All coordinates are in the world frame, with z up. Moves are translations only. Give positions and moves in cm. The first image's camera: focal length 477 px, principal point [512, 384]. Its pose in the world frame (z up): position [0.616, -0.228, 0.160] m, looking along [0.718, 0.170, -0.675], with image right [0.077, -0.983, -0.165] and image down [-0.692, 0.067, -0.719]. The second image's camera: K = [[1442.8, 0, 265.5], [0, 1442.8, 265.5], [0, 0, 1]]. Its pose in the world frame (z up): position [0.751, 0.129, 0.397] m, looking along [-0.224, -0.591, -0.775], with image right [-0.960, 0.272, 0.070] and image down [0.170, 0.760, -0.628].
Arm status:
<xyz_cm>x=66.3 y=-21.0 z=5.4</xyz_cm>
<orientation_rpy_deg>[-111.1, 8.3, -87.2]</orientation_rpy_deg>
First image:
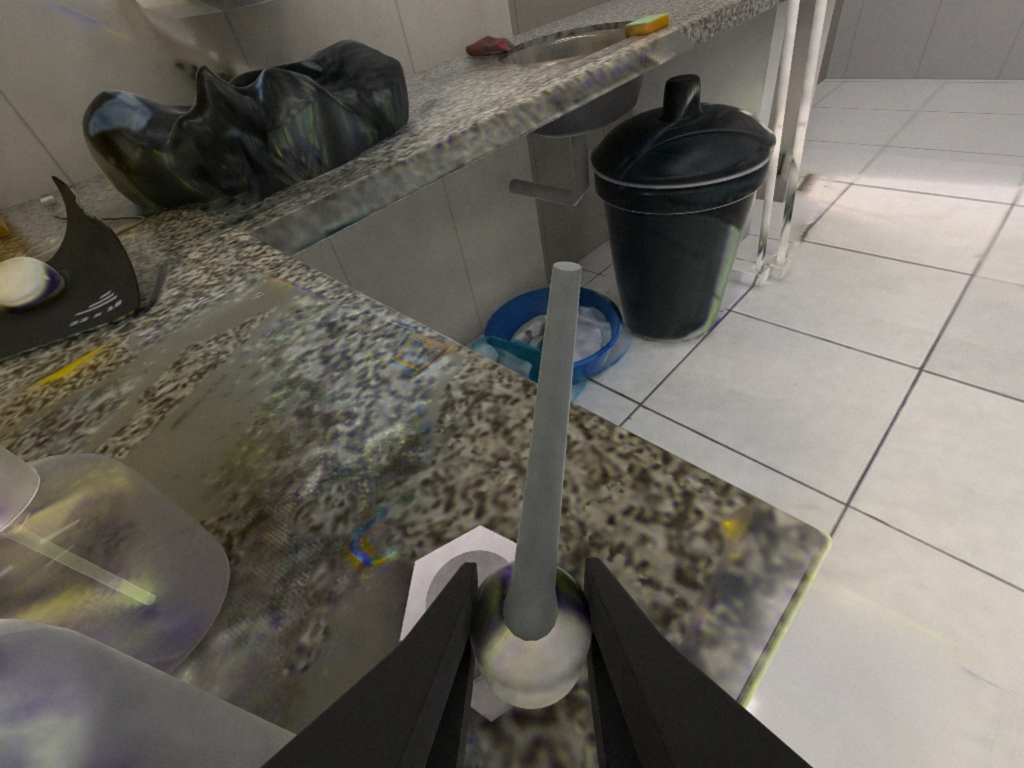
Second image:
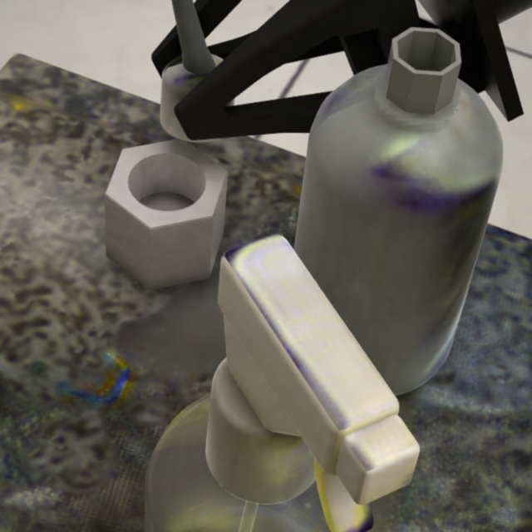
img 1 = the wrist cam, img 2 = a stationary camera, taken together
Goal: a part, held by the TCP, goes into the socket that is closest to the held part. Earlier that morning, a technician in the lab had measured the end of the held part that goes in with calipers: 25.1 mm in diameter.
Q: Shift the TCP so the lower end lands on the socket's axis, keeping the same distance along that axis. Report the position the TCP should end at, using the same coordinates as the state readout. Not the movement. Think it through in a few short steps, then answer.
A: Now at x=66.3 y=-21.0 z=5.4
Move by x=1.4 y=1.8 z=0.0
x: 66.3 + 1.4 = 67.7
y: -21.0 + 1.8 = -19.2
z: 5.4 + 0.0 = 5.4
=> x=67.7 y=-19.2 z=5.4
